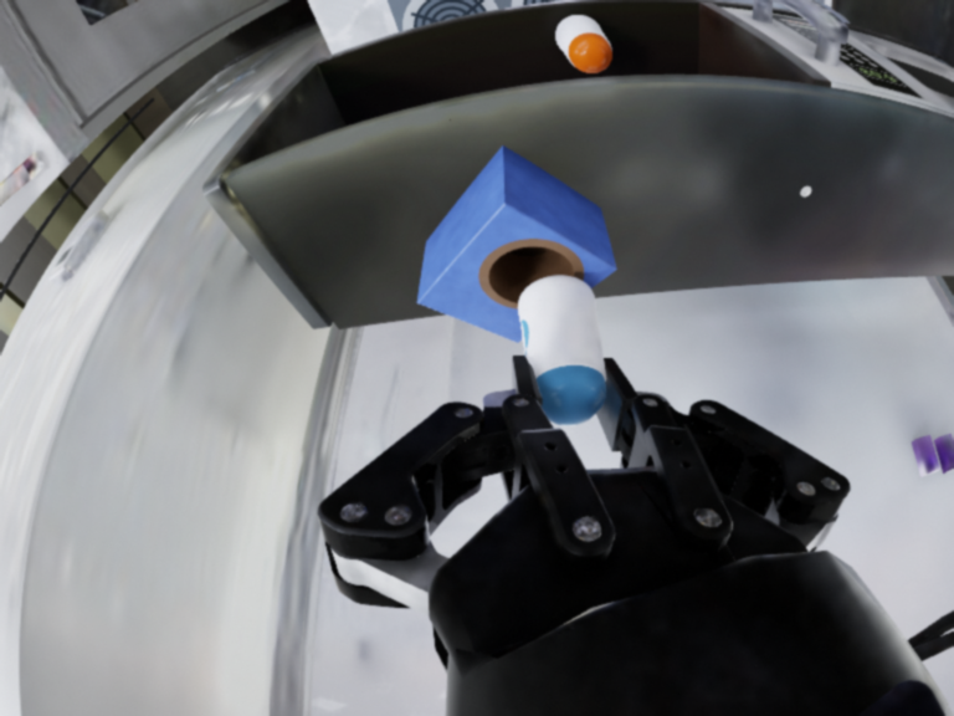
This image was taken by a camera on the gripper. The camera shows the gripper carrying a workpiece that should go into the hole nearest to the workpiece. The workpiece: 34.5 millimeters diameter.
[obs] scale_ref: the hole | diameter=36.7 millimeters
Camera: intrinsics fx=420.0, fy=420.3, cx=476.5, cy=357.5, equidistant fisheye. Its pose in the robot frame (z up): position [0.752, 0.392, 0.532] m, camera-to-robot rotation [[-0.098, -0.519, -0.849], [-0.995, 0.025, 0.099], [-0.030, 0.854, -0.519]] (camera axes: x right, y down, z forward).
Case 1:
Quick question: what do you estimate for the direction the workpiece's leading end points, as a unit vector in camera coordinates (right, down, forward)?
[0.02, -0.80, 0.61]
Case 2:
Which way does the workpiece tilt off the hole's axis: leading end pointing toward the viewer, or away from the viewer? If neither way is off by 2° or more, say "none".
Away
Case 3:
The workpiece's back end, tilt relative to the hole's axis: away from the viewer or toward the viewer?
Toward
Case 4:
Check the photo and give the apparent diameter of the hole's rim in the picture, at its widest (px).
86
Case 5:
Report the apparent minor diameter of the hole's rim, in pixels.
57
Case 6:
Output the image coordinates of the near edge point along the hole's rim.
(527, 246)
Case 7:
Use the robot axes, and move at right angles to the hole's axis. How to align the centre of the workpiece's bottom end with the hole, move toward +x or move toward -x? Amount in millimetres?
12 mm +x
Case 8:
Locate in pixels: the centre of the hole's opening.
(531, 277)
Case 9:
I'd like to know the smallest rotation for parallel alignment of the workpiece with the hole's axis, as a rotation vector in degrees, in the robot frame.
[-1, -6, 0]
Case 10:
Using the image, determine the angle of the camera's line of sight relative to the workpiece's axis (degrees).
46
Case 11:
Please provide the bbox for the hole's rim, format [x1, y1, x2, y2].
[488, 246, 574, 304]
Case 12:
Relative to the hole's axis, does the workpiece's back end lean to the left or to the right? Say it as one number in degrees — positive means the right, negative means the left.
2
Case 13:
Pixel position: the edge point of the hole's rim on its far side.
(534, 304)
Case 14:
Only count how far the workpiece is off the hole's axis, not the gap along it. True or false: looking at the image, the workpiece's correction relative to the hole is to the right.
False
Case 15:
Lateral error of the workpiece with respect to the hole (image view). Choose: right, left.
Right
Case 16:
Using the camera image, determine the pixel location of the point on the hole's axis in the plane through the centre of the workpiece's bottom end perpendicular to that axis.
(532, 284)
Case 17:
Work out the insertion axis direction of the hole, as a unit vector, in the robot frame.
[0.00, 0.00, -1.00]
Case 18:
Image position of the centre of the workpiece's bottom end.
(556, 300)
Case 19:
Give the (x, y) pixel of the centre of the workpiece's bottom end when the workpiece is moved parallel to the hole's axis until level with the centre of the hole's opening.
(555, 294)
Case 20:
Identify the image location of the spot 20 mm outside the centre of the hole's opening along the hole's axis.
(534, 314)
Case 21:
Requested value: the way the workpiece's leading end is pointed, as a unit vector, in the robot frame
[-0.10, 0.02, -0.99]
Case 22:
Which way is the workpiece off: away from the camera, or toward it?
away
